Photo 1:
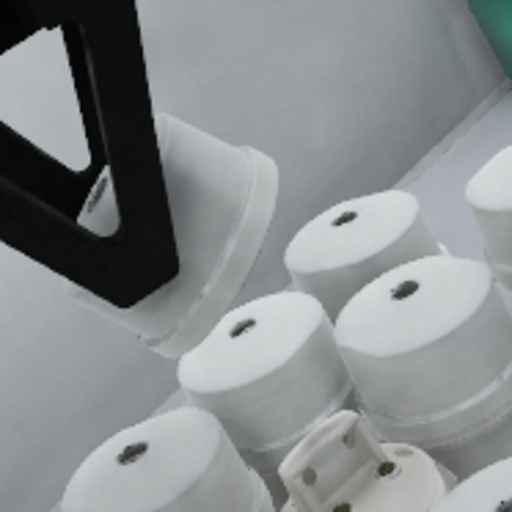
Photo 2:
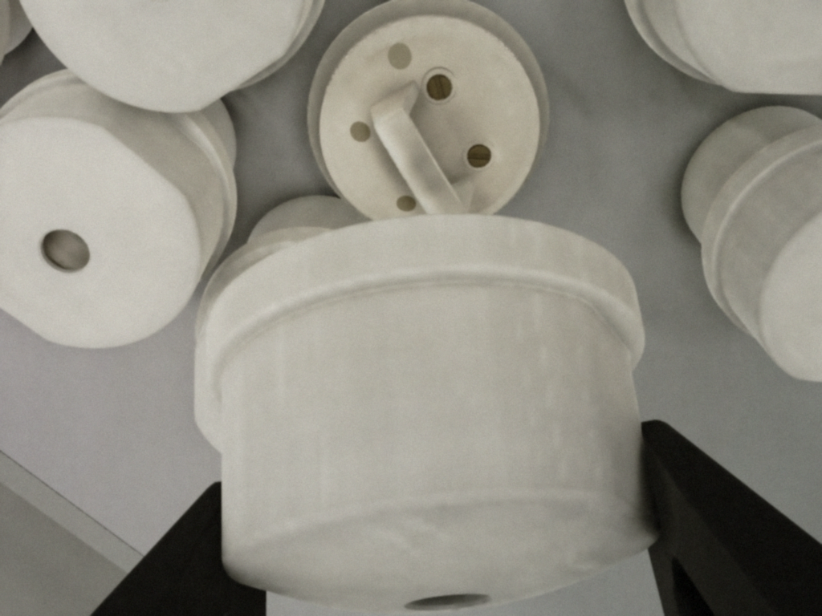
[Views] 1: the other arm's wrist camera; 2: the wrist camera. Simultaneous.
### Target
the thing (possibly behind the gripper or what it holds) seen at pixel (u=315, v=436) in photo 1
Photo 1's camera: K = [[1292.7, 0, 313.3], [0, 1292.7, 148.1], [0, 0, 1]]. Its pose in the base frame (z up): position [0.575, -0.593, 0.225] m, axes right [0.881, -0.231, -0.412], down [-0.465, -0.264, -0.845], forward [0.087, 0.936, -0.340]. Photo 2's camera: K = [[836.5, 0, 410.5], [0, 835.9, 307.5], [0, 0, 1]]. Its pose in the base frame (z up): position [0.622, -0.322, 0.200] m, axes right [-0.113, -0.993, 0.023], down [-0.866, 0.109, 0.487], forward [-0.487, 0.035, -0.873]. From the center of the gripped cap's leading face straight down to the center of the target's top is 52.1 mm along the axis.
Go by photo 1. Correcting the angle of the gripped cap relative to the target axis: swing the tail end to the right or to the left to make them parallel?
right
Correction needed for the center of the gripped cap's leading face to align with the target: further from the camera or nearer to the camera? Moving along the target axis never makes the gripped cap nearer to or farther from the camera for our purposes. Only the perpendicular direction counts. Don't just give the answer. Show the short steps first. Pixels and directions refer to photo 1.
Photo 1: leading end at (217, 255), target at (315, 436)
Photo 2: leading end at (422, 332), target at (423, 177)
Let g be the gap along the axis, d the offset away from photo 1's camera, and s the offset to the right in photo 1
s ≈ -0.1 mm
In photo 1 it looks 45.7 mm out along the axis: 0.86 g + 0.52 d = 45.7
In photo 2 it looks -2.1 mm across the axis (right is positive): -1.0 d - 0.03 s = -2.1
Solving: g = 51.9 mm, d = 2.1 mm
Answer: nearer
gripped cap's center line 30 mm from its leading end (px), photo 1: (102, 196)
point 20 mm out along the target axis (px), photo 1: (280, 370)
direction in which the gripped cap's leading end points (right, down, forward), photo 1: [0.82, 0.46, 0.33]
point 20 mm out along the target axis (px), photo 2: (428, 222)
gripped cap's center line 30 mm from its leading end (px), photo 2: (447, 590)
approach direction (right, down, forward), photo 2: [-0.02, -0.49, 0.87]
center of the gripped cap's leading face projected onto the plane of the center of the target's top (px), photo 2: (412, 179)
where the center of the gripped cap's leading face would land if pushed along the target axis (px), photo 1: (312, 432)
